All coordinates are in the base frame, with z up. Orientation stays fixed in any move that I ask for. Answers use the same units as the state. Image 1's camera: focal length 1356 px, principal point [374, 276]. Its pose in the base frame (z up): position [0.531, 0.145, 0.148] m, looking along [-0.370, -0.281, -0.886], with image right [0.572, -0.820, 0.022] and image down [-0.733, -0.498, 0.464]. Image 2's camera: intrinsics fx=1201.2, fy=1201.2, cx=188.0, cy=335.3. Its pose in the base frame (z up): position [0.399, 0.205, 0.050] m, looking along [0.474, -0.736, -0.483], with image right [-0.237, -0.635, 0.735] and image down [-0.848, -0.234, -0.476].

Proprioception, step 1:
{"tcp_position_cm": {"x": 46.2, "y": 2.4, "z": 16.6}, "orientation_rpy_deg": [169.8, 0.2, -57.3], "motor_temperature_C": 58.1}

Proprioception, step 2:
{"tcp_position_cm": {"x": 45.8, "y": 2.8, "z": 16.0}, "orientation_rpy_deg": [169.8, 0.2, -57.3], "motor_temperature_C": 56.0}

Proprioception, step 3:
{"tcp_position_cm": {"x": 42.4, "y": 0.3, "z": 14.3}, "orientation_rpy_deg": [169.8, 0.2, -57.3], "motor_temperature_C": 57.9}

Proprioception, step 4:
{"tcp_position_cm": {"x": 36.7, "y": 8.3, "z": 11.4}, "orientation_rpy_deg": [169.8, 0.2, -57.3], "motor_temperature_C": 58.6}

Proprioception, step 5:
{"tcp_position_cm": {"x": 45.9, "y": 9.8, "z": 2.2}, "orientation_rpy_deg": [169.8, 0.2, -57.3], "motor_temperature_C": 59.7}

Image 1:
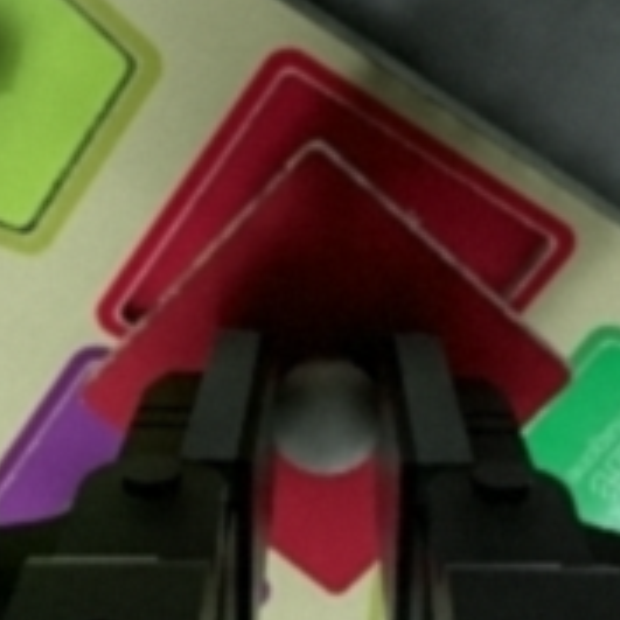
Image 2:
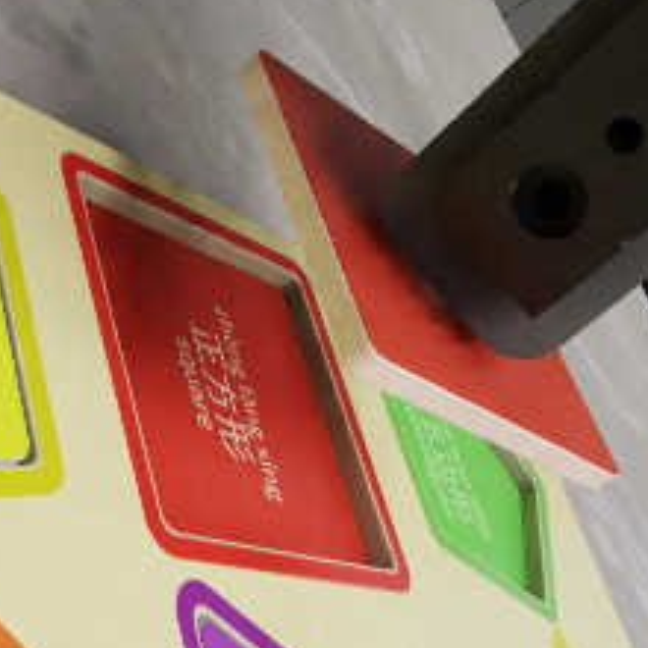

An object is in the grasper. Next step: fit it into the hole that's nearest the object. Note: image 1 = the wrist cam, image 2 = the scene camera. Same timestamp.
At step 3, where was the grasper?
{"x": 42.4, "y": 0.3, "z": 14.3}
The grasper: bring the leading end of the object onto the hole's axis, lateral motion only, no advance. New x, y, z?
{"x": 46.0, "y": 9.8, "z": 2.2}
